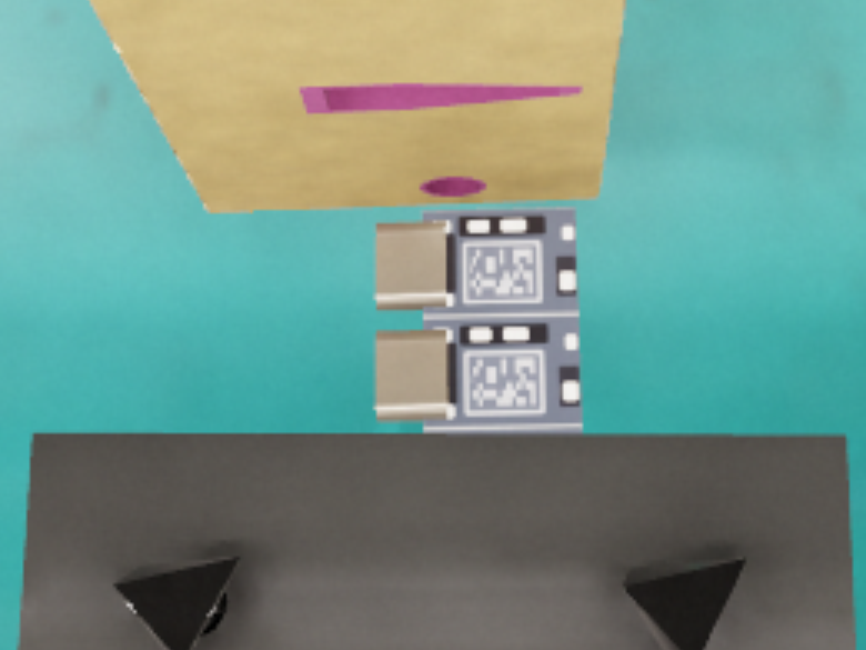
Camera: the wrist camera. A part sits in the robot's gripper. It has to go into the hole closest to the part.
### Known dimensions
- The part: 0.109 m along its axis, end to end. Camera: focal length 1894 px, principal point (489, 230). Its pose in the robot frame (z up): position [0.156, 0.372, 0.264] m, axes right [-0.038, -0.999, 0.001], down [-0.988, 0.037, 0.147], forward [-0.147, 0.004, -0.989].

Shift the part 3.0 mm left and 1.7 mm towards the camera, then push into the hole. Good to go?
Yes. It's already straight, so go ahead.
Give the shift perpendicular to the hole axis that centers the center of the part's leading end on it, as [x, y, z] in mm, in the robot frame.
[0.7, 2.9, 1.6]
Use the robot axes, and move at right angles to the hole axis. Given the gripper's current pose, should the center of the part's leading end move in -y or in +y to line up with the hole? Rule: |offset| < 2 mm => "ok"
+y
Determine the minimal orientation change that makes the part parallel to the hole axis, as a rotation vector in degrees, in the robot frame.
[0, 0, 0]
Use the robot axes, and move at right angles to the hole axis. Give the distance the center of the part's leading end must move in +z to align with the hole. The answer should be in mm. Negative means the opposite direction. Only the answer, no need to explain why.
+1.6
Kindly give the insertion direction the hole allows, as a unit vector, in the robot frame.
[0.91, 0.00, -0.41]
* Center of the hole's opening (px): (442, 95)
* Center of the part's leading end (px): (475, 210)
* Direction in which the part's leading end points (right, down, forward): [-0.03, -0.96, 0.28]
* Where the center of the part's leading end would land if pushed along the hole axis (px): (472, 100)
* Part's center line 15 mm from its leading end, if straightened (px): (480, 359)
